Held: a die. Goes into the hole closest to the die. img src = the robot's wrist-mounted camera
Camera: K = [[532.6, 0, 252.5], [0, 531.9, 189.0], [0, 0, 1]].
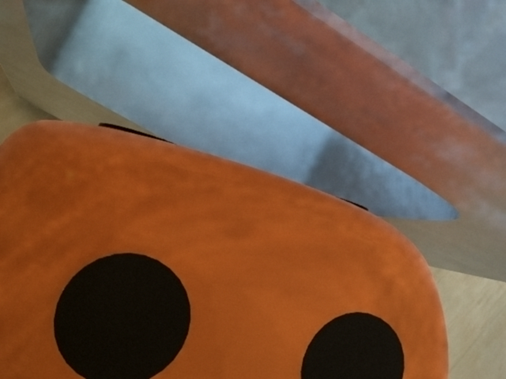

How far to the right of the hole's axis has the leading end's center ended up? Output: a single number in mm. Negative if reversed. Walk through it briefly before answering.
Leading end at (221, 170), hole at (212, 130)
Gap along the axis ≈ 8.1 mm
Pushed straight in, it lands at (238, 137)
Its miss has a component of 25.6 px right
Scale that way ≈ 4.66 px/mm
Offset = 25.6 / 4.66 = 5.5 mm
=> 5.5
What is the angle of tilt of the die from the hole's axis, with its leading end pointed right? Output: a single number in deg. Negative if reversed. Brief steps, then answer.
Leading end at (221, 170)
30 mm back along its center line: (179, 310)
If it were straight, that would be at (155, 303)
The difference has a component of 25.2 px right
At about 4.95 px/mm, that's 25.2 / 4.95 = 5.1 mm
Its tail end leans asin(5.1 / 30) = 10° that way, so its leading end points left
=> -10
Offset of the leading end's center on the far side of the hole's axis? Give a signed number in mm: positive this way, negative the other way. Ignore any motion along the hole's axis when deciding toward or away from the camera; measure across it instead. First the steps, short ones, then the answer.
Leading end at (221, 170), hole at (212, 130)
Gap along the axis ≈ 8.1 mm
Pushed straight in, it lands at (238, 137)
Its miss has a component of 5.9 px to the near side
Scale that way ≈ 1.02 px/mm
Offset = 5.9 / 1.02 = 5.8 mm
=> -5.8
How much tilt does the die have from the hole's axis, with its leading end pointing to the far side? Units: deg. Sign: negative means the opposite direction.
-4
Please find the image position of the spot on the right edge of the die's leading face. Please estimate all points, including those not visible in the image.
(376, 218)
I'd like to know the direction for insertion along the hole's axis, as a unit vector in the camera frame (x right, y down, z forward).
[0.43, -0.89, 0.15]
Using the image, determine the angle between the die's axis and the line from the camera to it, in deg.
85
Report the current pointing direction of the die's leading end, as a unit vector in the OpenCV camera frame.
[0.28, -0.96, 0.07]
